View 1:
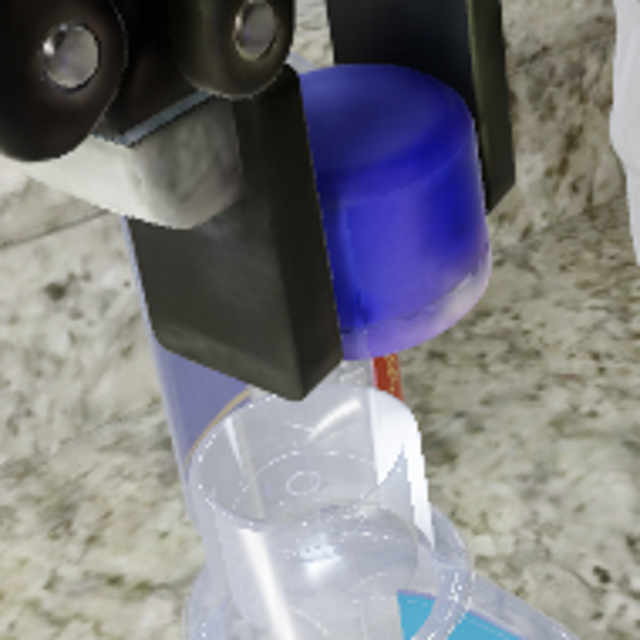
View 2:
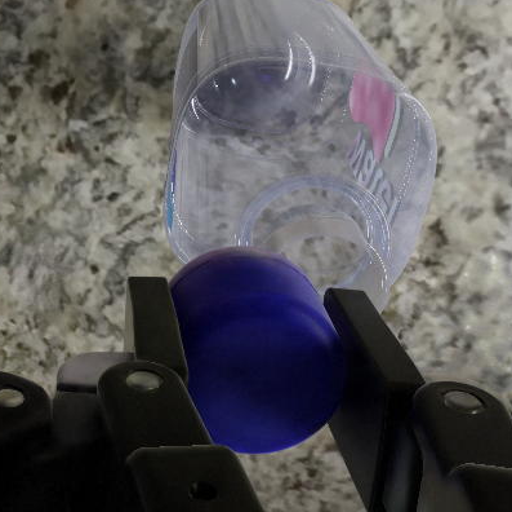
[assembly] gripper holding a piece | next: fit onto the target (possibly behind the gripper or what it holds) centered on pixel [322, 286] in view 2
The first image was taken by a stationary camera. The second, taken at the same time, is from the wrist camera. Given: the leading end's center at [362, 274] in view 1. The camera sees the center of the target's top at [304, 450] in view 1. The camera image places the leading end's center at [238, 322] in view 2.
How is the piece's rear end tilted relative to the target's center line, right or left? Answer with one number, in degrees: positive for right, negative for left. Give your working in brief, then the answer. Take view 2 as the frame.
Leading end at [238, 322]
20 mm back along its center line: [256, 377]
If it were straight, that would be at [244, 384]
The difference has a component of 12.8 px right
At about 6.11 px/mm, that's 12.8 / 6.11 = 2.1 mm
Its rear end leans asin(2.1 / 20) = 6° that way, so its leading end points left
Answer: 6
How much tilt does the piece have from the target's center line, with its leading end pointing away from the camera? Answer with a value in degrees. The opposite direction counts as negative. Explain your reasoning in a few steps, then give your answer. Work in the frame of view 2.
Leading end at [238, 322]
20 mm back along its center line: [256, 377]
If it were straight, that would be at [244, 384]
The difference has a component of 4.4 px towards the camera
At about 5.24 px/mm, that's 4.4 / 5.24 = 0.8 mm
Its rear end leans asin(0.8 / 20) = 2° that way, so its leading end points away from the camera
Answer: 2
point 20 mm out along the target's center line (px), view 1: [275, 295]
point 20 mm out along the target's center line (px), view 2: [339, 341]
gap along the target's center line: 12.3 mm
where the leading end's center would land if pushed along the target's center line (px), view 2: [234, 290]
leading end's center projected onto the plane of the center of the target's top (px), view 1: [375, 361]
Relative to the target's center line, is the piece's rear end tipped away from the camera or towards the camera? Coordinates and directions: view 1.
towards
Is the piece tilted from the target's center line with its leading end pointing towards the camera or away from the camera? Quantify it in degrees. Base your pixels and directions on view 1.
away, 6°
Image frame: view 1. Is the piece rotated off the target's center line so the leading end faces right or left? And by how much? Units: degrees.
right, 1°
